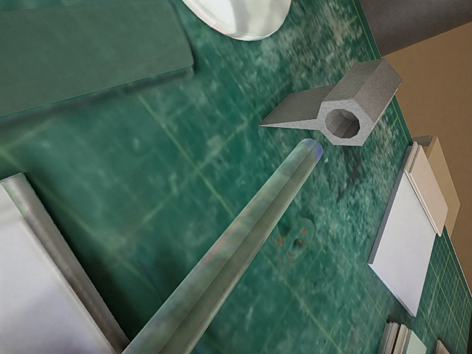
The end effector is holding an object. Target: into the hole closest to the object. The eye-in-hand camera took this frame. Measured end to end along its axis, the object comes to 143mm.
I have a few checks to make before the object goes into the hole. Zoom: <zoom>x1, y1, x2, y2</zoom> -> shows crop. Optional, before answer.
<zoom>230, 70, 420, 260</zoom>
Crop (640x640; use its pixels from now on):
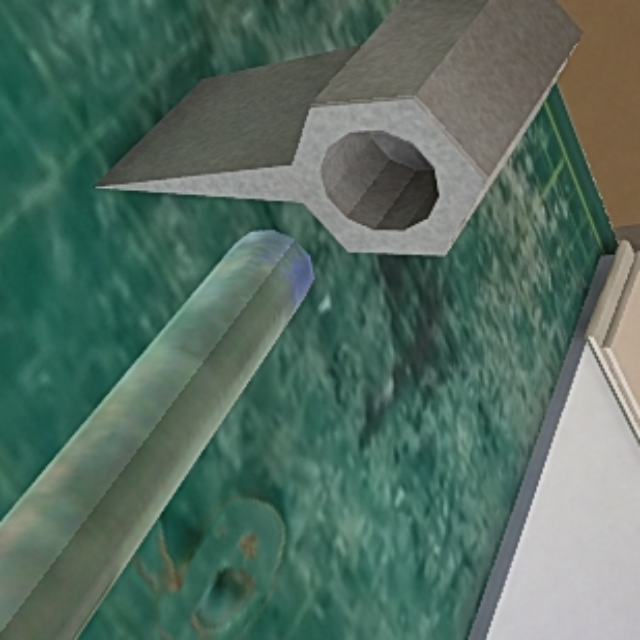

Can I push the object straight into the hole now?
Not yet. Tilt the object's back end 13.5° away from the camera, pivoting on its leading end. Shift the object 4 mm right and 5 mm away from the camera. Then slide it straight in.
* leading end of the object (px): (275, 263)
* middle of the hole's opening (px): (377, 182)
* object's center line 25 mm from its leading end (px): (181, 388)
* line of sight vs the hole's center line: 40.4°
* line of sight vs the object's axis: 34.1°
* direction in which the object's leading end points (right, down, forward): [0.54, -0.54, 0.65]
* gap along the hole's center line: 25 mm
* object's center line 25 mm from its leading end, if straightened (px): (155, 415)
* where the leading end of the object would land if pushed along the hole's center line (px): (370, 142)
